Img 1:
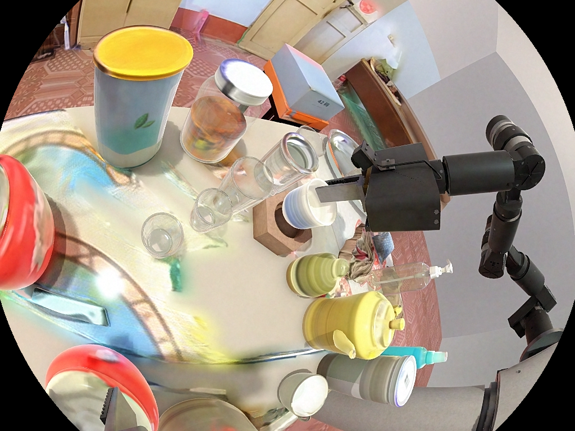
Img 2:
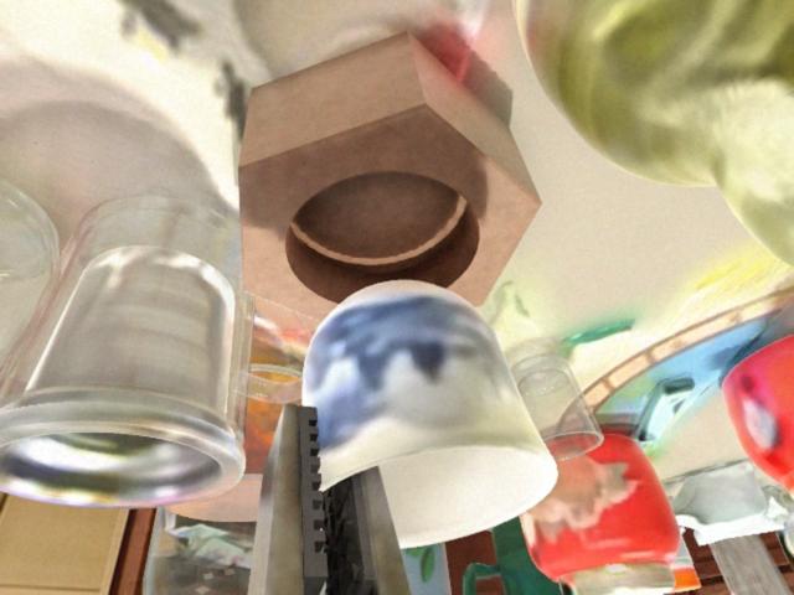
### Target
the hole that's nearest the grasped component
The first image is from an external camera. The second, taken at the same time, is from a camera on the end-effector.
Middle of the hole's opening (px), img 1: [290, 218]
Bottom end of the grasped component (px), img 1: [292, 211]
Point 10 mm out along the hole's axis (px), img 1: [294, 217]
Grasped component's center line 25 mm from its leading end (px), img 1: [304, 207]
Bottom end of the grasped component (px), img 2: [393, 323]
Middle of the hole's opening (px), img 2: [384, 250]
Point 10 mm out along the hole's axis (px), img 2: [386, 274]
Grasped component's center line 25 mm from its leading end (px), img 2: [406, 390]
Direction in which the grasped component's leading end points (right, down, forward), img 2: [-0.15, -0.72, 0.67]
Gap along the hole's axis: 19.7 mm
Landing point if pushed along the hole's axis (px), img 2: [388, 277]
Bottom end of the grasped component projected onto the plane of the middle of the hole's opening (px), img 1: [284, 216]
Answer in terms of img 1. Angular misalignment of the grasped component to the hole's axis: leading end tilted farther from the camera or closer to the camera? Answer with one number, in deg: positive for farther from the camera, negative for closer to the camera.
-1
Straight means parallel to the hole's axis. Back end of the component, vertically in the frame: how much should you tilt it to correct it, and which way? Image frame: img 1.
5°, up
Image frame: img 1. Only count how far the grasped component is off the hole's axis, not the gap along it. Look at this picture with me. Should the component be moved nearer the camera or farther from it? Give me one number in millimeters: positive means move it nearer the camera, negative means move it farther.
-10.1 mm
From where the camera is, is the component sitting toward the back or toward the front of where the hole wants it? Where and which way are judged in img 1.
front
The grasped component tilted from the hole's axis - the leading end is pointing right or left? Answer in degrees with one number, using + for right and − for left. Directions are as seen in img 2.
-3
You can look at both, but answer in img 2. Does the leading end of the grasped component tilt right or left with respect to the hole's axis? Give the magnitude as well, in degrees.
3° left
